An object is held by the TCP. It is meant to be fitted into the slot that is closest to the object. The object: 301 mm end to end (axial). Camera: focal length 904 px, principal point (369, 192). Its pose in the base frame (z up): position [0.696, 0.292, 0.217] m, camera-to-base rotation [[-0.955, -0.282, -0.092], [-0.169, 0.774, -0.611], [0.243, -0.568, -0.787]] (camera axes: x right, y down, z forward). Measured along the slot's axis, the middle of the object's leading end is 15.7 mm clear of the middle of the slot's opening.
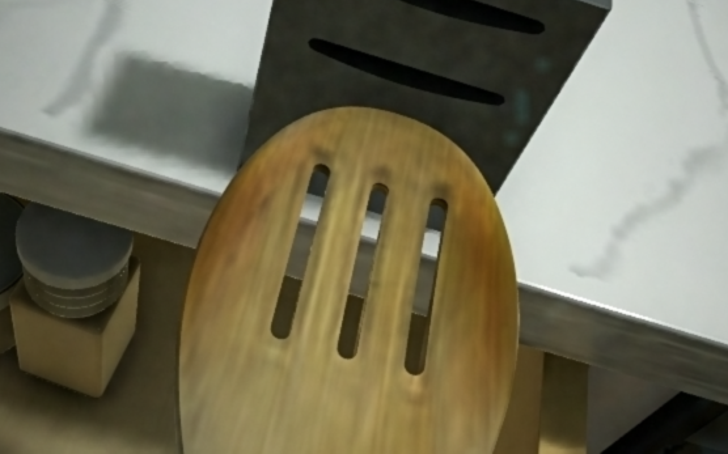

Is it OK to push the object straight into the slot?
Not yet. Move the object 3 mm further from the camera. Then slide it straight in.

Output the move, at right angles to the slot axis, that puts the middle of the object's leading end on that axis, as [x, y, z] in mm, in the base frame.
[-0.6, 0.0, -3.4]

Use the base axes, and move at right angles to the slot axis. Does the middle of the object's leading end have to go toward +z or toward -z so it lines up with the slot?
-z

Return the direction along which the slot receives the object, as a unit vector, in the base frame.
[0.00, -1.00, 0.00]
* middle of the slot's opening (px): (406, 75)
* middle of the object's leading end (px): (397, 115)
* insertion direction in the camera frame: [0.17, -0.77, 0.61]
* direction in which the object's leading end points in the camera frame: [0.17, -0.78, 0.60]
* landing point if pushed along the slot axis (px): (407, 64)
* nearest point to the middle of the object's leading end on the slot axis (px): (395, 125)
